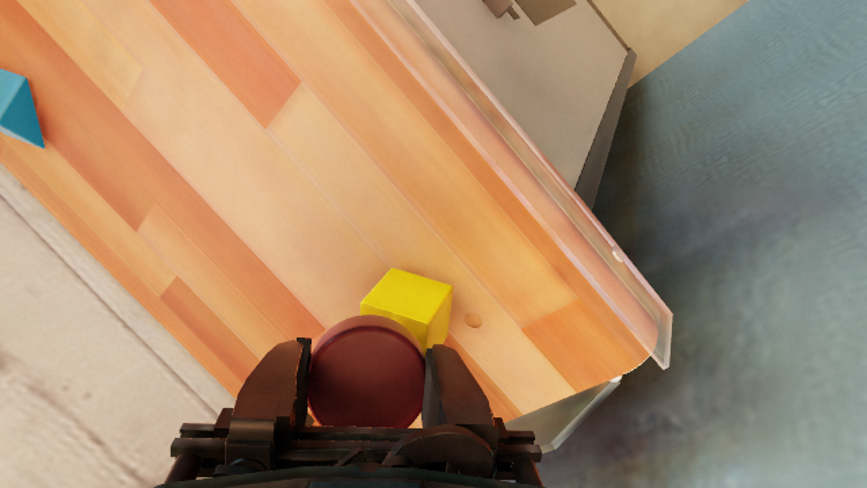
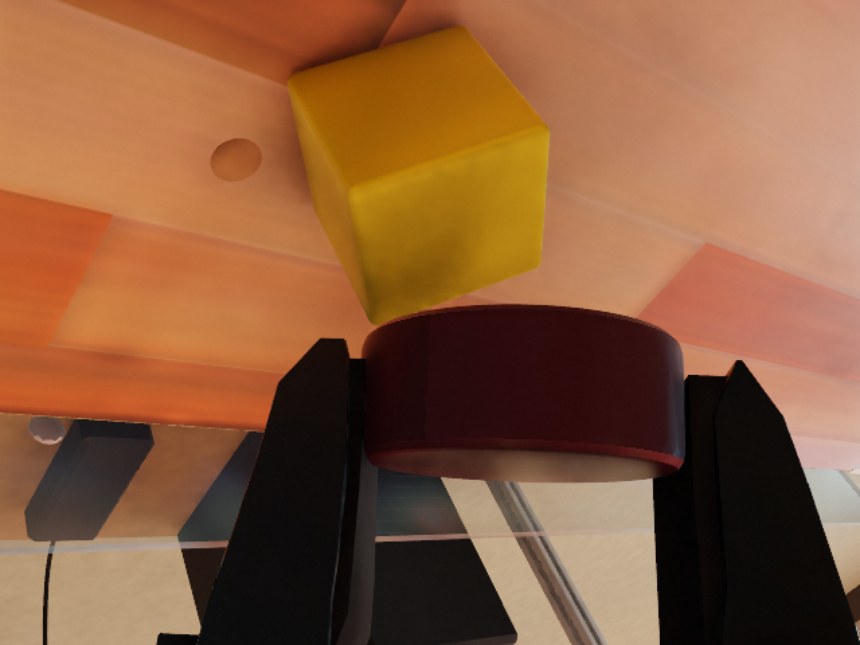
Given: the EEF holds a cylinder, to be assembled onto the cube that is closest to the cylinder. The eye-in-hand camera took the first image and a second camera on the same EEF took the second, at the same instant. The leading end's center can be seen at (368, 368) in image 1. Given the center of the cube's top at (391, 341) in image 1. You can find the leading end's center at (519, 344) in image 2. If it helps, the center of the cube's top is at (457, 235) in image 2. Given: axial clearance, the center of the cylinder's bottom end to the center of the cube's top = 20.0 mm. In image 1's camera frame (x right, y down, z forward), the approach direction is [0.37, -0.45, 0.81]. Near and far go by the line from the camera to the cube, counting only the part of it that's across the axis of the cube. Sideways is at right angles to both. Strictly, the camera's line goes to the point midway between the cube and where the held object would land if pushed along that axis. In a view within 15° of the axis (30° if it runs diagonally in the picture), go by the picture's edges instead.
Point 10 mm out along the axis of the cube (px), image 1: (380, 357)
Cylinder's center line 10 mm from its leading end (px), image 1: (367, 379)
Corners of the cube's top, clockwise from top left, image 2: (350, 191), (552, 126), (542, 269), (373, 330)
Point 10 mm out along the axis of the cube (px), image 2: (486, 281)
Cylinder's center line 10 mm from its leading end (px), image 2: (518, 418)
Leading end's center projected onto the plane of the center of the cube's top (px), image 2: (458, 247)
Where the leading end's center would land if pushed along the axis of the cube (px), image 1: (391, 336)

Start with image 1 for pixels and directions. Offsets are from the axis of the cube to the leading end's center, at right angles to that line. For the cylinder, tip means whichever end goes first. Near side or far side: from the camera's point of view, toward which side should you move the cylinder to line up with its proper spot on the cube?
Far side

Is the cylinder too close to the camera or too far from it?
Too close

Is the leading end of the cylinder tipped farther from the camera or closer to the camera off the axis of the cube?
Farther

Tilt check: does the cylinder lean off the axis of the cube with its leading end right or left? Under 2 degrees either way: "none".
Left

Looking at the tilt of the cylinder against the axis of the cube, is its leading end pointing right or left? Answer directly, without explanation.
Left

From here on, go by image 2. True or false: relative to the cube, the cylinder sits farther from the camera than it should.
True

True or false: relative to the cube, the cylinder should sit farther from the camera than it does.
False

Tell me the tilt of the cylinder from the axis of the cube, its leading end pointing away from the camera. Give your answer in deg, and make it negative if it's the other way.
-16
